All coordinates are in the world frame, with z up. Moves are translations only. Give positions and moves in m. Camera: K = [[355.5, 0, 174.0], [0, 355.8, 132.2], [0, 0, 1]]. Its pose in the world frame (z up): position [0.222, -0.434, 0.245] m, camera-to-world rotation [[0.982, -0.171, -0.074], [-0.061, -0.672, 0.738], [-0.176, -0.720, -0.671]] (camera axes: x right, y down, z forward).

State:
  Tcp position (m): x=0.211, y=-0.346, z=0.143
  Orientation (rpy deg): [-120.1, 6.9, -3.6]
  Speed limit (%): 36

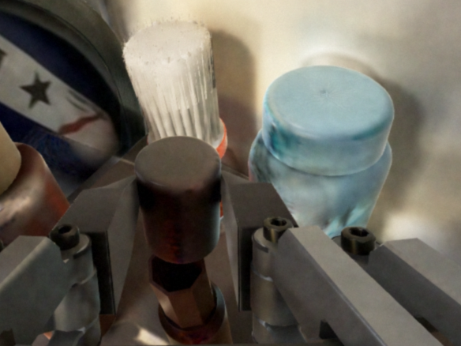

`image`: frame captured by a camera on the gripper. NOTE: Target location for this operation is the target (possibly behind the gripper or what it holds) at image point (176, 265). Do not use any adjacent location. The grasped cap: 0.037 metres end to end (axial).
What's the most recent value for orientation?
[-120.1, 6.9, -3.6]
